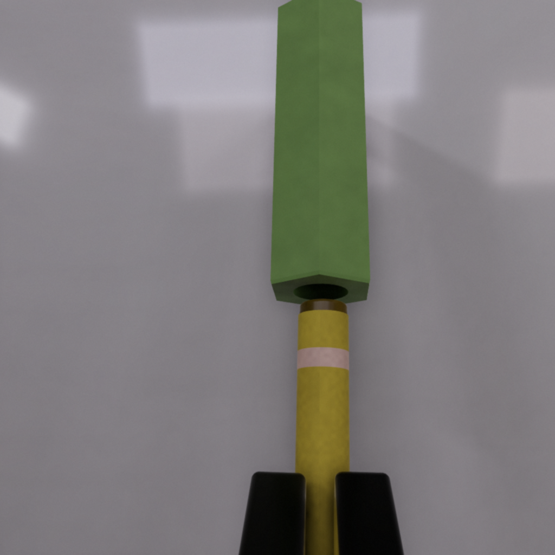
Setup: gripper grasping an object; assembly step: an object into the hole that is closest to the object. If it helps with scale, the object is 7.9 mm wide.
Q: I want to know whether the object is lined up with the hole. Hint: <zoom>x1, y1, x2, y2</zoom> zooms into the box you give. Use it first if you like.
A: <zoom>225, 190, 555, 520</zoom>
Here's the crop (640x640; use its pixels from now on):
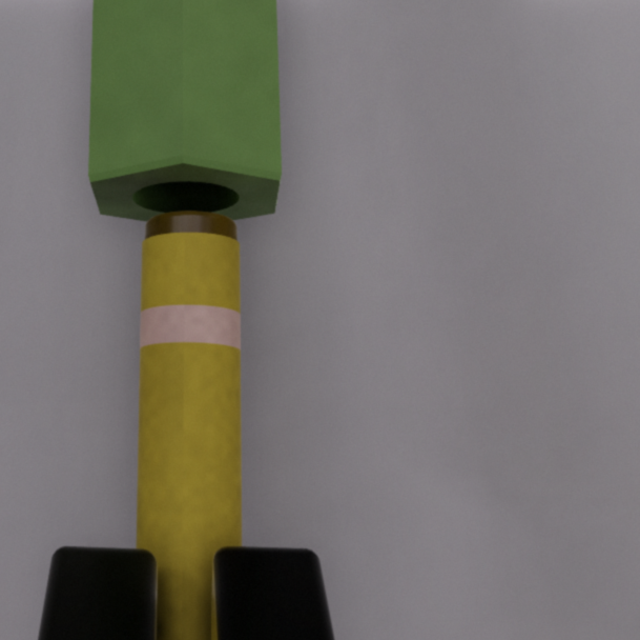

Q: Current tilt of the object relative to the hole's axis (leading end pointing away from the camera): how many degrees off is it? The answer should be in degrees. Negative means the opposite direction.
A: -1.4

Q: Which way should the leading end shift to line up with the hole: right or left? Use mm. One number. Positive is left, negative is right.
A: +0.4

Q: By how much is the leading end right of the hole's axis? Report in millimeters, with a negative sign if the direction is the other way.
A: +0.4

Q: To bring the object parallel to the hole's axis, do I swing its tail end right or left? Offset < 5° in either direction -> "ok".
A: ok

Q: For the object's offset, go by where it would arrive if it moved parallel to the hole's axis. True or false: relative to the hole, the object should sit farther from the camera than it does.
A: True
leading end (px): (190, 221)
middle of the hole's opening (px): (185, 198)
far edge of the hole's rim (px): (185, 214)
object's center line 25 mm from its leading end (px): (188, 544)
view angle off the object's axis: 74.6°
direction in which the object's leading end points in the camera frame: [0.03, -0.95, 0.31]
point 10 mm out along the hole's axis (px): (185, 316)
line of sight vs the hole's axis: 72.1°

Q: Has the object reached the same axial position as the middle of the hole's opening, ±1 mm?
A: no
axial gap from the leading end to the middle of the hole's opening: 2.7 mm
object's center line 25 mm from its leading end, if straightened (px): (191, 544)
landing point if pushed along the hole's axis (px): (190, 190)
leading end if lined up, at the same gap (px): (185, 228)
